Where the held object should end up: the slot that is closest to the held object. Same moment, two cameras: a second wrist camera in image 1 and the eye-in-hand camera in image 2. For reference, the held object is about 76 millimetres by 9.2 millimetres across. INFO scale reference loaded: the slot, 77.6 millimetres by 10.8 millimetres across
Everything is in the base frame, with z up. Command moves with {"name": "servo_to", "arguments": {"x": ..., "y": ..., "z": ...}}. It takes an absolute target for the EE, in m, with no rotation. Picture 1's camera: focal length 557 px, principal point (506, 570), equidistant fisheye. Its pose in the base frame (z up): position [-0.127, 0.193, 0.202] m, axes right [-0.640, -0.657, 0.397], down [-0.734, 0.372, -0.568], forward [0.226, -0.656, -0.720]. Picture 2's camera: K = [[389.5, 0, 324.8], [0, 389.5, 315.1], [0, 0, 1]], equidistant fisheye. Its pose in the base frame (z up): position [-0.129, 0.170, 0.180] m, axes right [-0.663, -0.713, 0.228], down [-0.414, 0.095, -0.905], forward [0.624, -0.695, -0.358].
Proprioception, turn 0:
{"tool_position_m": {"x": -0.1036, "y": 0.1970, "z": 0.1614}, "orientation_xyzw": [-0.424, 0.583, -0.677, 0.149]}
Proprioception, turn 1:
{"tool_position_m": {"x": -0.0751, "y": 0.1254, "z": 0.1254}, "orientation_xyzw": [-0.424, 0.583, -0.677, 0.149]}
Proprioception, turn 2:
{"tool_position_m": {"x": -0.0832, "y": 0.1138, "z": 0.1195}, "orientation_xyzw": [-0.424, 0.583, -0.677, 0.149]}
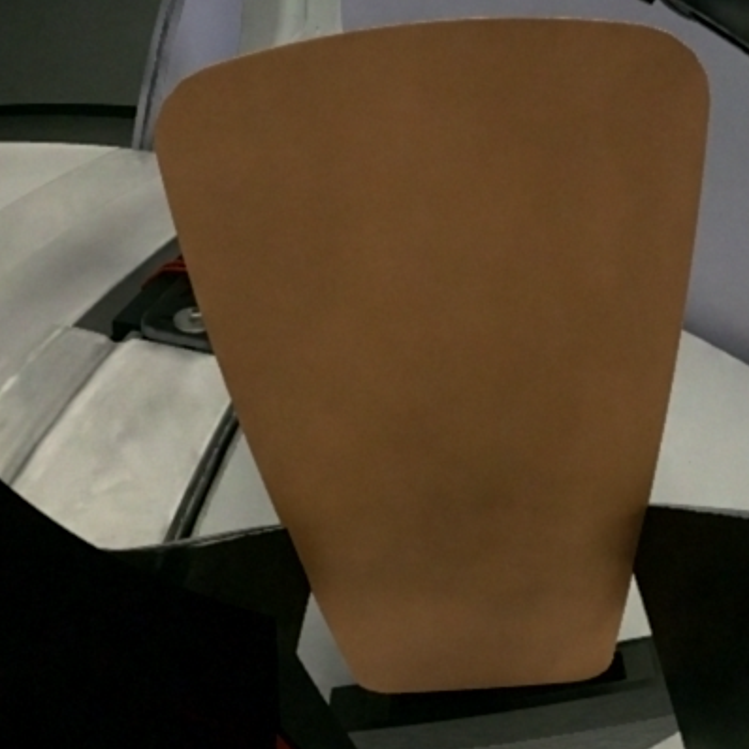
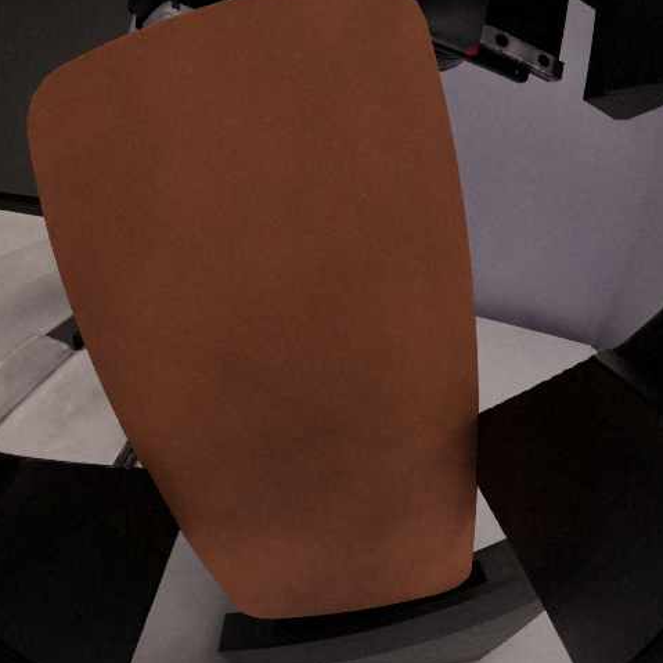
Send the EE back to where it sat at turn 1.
{"name": "servo_to", "arguments": {"x": -0.0751, "y": 0.1254, "z": 0.1254}}
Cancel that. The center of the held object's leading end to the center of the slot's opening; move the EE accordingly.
{"name": "servo_to", "arguments": {"x": -0.0890, "y": 0.1075, "z": 0.1153}}
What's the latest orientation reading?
[-0.424, 0.583, -0.677, 0.149]
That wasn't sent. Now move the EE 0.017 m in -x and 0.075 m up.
{"name": "servo_to", "arguments": {"x": -0.1002, "y": 0.1138, "z": 0.1945}}
